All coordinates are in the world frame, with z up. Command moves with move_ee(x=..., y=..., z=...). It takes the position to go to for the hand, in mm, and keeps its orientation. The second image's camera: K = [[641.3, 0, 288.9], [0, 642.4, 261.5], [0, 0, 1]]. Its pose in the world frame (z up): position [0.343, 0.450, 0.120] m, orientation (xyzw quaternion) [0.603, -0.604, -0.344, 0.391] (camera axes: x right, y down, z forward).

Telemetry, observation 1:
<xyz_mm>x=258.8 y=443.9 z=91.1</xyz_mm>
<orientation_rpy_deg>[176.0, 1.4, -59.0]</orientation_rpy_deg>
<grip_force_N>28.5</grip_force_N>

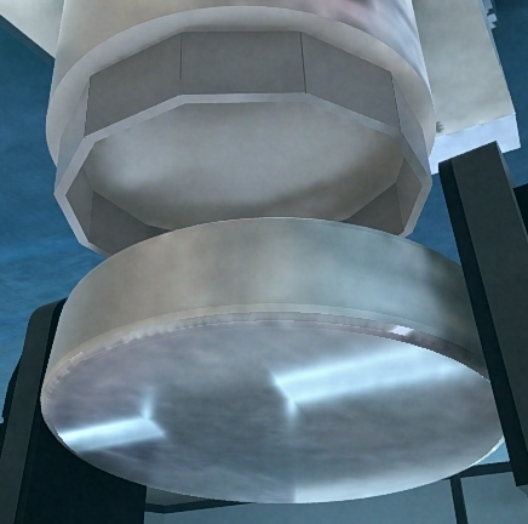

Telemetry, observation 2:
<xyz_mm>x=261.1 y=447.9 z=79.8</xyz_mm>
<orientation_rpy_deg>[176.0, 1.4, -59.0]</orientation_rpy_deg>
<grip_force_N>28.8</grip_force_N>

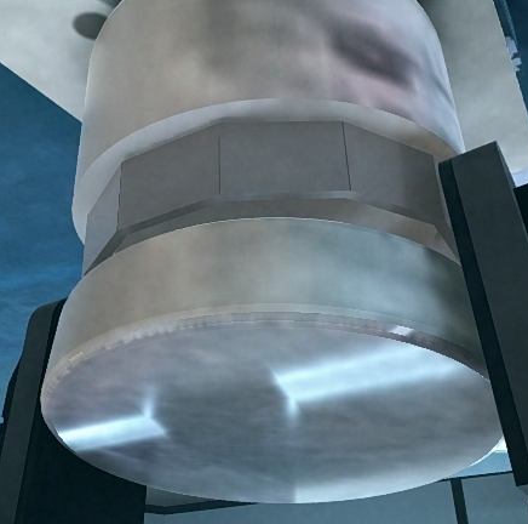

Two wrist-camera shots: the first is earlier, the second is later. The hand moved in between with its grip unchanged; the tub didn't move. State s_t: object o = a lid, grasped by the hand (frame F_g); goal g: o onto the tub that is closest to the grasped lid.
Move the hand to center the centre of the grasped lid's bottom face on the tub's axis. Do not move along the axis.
move_ee(x=264.3, y=447.9, z=79.8)
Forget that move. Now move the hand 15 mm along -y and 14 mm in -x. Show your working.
Now at x=261.1 y=447.9 z=79.8
Move by x=-14.0 y=-15.0 z=0.0
x: 261.1 - 14.0 = 247.1
y: 447.9 - 15.0 = 432.9
z: 79.8 + 0.0 = 79.8
So: move_ee(x=247.1, y=432.9, z=79.8)
